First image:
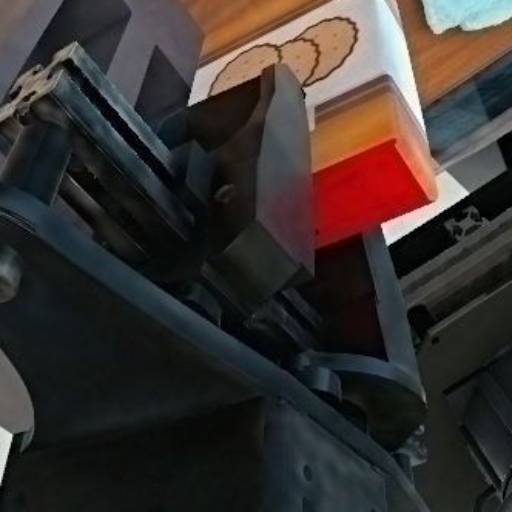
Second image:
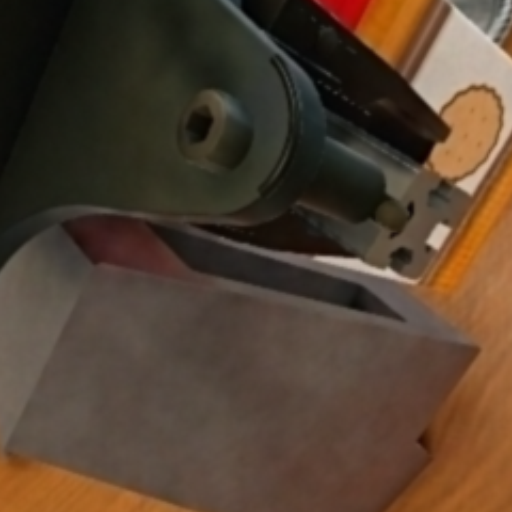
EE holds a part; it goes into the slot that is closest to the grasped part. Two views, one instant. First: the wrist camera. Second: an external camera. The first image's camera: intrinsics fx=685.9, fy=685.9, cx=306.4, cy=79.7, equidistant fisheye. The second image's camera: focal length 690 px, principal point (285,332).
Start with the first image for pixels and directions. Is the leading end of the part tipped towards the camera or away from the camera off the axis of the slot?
Away
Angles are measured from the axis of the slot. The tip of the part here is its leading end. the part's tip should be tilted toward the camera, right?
yes
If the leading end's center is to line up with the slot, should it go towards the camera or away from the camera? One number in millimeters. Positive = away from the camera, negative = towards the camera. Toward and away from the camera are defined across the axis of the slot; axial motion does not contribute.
-5
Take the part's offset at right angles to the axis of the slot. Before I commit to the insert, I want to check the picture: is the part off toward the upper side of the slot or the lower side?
It's off toward the lower side in the picture.
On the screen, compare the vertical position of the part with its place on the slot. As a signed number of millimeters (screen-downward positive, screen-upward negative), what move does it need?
-3 mm
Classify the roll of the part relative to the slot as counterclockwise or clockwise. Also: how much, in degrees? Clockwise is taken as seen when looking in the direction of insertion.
0°
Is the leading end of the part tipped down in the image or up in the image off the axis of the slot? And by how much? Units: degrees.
0°
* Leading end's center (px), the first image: (204,144)
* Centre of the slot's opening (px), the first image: (152,153)
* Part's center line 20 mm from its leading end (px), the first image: (280,109)
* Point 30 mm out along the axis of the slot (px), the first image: (268,96)
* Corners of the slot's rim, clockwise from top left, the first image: (155,42), (193,92), (153,303), (92,245)
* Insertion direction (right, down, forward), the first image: [-0.87, 0.43, 0.24]
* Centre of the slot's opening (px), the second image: (295,279)
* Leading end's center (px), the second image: (342,254)
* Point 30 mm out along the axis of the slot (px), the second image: (369,155)
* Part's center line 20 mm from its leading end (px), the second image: (390,168)
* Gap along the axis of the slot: 10 mm
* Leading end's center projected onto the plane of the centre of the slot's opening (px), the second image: (317,294)
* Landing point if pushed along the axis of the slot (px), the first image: (168,162)
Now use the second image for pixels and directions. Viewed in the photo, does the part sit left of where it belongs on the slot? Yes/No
No
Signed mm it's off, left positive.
-6 mm
